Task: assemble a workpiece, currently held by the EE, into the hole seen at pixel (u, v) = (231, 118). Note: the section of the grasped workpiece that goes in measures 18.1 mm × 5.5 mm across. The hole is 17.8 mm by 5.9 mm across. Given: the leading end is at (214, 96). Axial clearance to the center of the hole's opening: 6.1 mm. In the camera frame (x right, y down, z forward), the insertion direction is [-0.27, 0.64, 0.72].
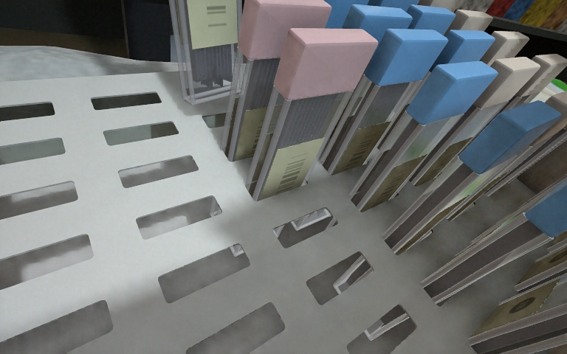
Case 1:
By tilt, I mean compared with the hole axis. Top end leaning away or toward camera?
away
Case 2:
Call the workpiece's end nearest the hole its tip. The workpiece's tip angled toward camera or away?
toward
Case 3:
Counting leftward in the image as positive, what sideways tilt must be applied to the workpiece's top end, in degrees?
-11°
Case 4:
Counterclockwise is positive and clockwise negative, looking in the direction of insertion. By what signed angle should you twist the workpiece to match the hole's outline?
-11°
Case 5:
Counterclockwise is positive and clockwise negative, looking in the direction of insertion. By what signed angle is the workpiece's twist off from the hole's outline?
+11°
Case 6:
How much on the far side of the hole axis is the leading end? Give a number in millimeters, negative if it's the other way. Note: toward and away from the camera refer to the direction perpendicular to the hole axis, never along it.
1
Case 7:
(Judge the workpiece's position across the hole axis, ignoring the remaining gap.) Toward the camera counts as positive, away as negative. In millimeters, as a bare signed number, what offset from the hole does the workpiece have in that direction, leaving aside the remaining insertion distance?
-1
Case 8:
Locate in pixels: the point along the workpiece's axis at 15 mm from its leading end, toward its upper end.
(210, 41)
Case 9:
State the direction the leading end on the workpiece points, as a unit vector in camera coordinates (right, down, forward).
[-0.06, 0.80, 0.59]
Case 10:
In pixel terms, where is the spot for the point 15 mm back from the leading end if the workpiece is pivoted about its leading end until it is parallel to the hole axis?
(220, 47)
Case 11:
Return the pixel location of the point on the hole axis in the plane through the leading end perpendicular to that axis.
(234, 102)
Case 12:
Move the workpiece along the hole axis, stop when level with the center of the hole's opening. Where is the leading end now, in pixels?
(212, 112)
